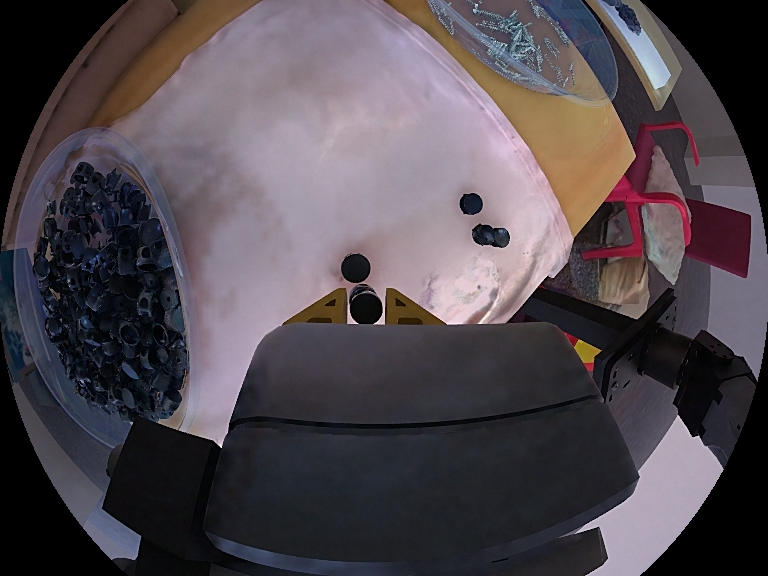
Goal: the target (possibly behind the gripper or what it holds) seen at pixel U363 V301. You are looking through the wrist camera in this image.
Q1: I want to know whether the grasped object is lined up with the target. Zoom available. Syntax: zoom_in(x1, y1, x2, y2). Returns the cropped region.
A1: zoom_in(310, 260, 410, 360)
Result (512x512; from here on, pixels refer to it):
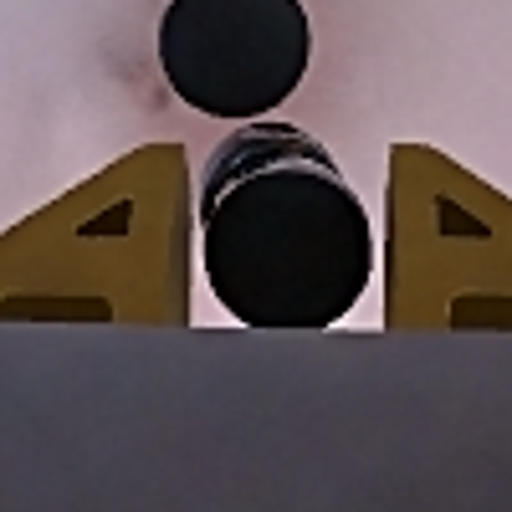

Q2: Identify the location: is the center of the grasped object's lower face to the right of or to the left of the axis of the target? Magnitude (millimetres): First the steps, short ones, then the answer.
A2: Leading end at (286, 234), target at (275, 211)
Gap along the axis ≈ 8.6 mm
Pushed straight on, it lands at (278, 213)
Its miss has a component of 2.4 px right
Scale that way ≈ 9.22 px/mm
Offset = 2.4 / 9.22 = 0.3 mm
=> 0.3 mm right

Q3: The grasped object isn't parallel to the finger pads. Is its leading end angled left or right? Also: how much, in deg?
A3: 2° left

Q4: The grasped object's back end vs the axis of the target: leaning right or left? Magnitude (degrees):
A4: 3° left

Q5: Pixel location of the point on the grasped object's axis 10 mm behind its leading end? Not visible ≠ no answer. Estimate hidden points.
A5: (288, 254)

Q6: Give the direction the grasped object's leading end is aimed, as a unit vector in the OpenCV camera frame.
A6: [-0.08, -0.13, 0.99]

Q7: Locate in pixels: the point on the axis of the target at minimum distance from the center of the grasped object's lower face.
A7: (283, 232)
